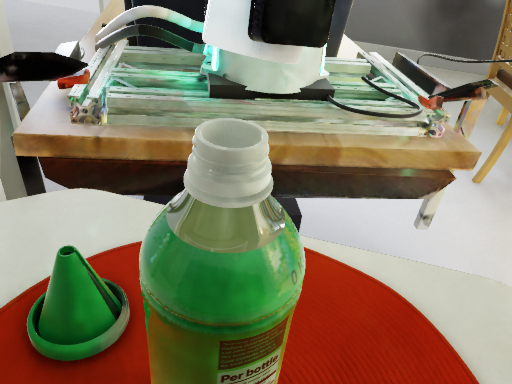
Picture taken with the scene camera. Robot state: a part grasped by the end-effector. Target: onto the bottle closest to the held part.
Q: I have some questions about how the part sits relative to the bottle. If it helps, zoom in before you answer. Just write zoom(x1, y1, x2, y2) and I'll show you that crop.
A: zoom(170, 10, 370, 210)
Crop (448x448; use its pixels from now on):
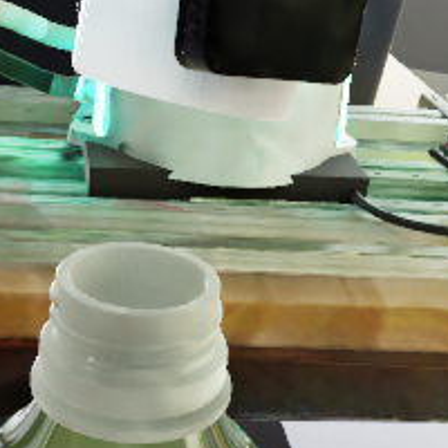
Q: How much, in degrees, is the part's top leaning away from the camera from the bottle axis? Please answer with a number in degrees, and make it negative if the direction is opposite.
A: 11.1
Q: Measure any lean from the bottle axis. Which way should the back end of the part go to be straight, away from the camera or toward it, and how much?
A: Toward the camera, 11.1 degrees.
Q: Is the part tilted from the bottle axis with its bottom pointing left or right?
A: Left
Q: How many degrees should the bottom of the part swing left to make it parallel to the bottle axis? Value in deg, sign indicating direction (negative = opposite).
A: -7.5
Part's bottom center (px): [181, 95]
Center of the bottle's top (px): [138, 275]
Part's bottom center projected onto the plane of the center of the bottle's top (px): [165, 279]
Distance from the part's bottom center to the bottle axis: 4.2 mm
